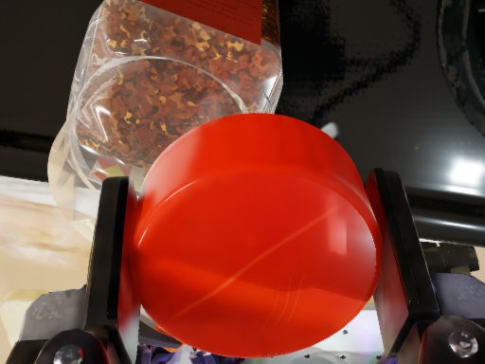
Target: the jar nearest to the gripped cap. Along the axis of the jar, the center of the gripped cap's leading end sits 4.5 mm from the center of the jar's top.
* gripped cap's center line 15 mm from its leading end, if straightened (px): (250, 255)
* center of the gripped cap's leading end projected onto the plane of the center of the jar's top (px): (252, 204)
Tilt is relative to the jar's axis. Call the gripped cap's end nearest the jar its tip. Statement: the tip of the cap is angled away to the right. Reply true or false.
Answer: false
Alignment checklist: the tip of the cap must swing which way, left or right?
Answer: right
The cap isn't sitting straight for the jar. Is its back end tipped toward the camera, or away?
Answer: Toward
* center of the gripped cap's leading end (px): (251, 215)
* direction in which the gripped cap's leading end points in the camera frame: [-0.06, -0.54, 0.84]
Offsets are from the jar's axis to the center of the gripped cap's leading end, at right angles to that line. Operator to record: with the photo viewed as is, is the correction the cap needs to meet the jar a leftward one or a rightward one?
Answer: Leftward
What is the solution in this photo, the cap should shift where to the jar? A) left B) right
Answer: A
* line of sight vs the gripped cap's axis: 36.1 deg
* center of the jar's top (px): (148, 187)
